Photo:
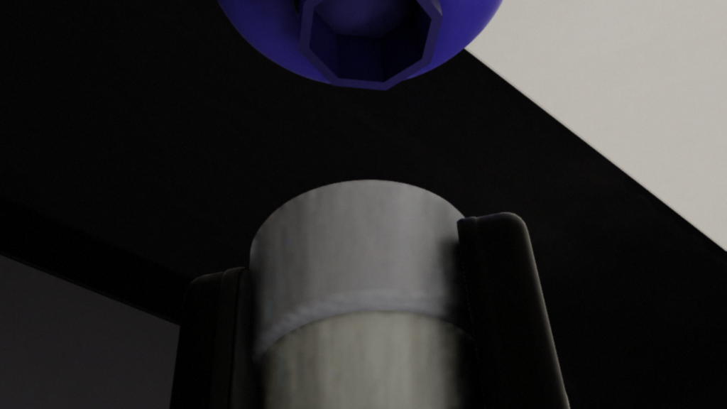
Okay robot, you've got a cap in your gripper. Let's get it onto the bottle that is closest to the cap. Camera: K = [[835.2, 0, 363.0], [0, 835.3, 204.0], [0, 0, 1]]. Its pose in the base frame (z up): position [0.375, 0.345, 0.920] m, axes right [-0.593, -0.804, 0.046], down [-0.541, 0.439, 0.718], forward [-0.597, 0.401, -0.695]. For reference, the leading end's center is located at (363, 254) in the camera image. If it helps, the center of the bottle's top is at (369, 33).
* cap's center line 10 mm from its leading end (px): (368, 330)
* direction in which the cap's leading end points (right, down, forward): [-0.05, -0.75, 0.66]
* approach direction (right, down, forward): [-0.05, -0.72, 0.70]
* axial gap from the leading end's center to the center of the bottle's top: 33.6 mm
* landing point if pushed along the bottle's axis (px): (352, 71)
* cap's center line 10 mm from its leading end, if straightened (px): (367, 327)
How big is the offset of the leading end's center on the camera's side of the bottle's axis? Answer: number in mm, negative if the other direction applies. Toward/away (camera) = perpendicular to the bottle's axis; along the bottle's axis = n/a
-6.1
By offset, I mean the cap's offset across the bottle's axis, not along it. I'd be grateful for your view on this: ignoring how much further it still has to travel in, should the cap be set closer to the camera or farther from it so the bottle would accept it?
closer
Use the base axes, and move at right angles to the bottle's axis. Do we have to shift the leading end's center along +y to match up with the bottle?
no
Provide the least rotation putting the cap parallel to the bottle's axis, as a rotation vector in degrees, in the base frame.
[1, 2, 0]
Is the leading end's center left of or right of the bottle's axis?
left
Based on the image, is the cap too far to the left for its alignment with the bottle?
Yes
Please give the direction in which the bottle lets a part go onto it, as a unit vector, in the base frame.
[0.00, 0.00, -1.00]
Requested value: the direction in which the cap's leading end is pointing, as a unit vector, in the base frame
[0.04, -0.02, -1.00]
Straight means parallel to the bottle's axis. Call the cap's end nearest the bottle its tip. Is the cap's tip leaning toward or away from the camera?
It's leaning toward the camera.
